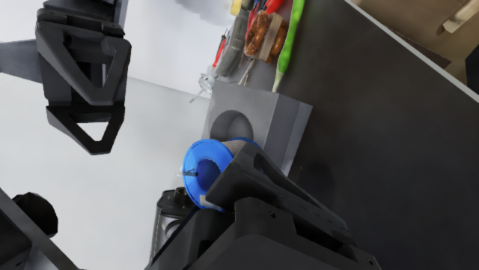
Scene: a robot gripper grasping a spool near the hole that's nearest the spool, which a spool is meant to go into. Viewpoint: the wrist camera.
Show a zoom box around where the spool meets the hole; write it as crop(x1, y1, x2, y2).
crop(150, 60, 360, 270)
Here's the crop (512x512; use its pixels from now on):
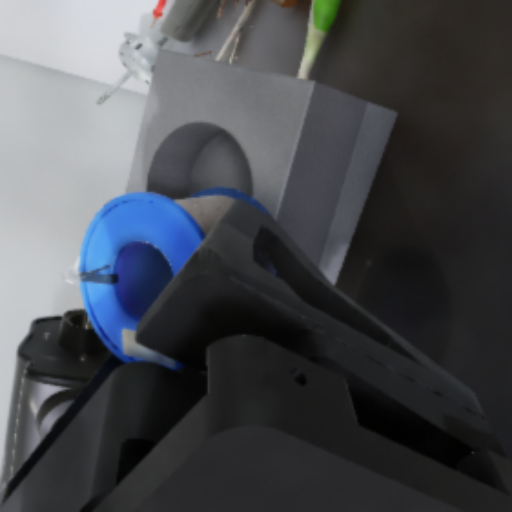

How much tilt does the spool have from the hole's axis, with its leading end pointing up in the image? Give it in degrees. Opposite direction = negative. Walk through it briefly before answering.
Leading end at (223, 257)
30 mm back along its center line: (167, 274)
If it were straight, that would be at (162, 266)
The difference has a component of 8.5 px down in the image
At about 3.49 px/mm, that's 8.5 / 3.49 = 2.4 mm
Its rear end leans asin(2.4 / 30) = 5° that way, so its leading end points up in the image
So: 5

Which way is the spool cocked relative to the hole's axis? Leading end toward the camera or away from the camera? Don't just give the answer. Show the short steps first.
If it were straight, the spool would be seen about 37° from end-on
It's seen about 34° from end-on
Its rear end leans 37 - 34 = 3° toward the camera, so its leading end points away from the camera
So: Away

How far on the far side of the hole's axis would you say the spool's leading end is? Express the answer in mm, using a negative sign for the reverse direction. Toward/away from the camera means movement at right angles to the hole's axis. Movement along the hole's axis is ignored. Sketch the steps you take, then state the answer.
Leading end at (223, 257), hole at (195, 190)
Gap along the axis ≈ 2.9 mm
Pushed straight in, it lands at (228, 256)
Its miss has a component of 29.5 px toward the camera
Scale that way ≈ 2.26 px/mm
Offset = 29.5 / 2.26 = 13.1 mm
So: -13.1

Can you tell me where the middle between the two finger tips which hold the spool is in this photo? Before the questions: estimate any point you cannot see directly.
(208, 264)

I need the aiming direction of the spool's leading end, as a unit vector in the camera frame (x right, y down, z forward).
[0.55, -0.05, 0.83]
